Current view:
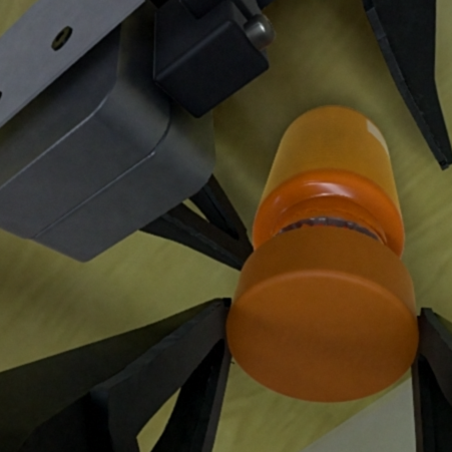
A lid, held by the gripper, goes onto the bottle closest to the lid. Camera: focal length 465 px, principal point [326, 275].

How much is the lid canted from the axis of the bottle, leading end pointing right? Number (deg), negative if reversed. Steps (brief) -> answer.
Leading end at [325, 298]
10 mm back along its center line: [323, 323]
If it were straight, that would be at [324, 321]
The difference has a component of 0.6 px left
At about 3.71 px/mm, that's 0.6 / 3.71 = 0.2 mm
Its back end leans asin(0.2 / 10) = 1° that way, so its leading end points right
Final answer: +1

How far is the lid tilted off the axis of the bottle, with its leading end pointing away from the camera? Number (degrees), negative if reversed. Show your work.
If it were straight, the lid would be seen about 38° from end-on
It's seen about 43° from end-on
Its back end leans 43 - 38 = 5° farther from the camera, so its leading end points closer to the camera
Final answer: -5
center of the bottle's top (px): [325, 276]
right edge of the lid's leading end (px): [412, 304]
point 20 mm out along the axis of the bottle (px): [322, 319]
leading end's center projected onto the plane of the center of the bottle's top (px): [326, 277]
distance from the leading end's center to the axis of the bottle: 0.4 mm
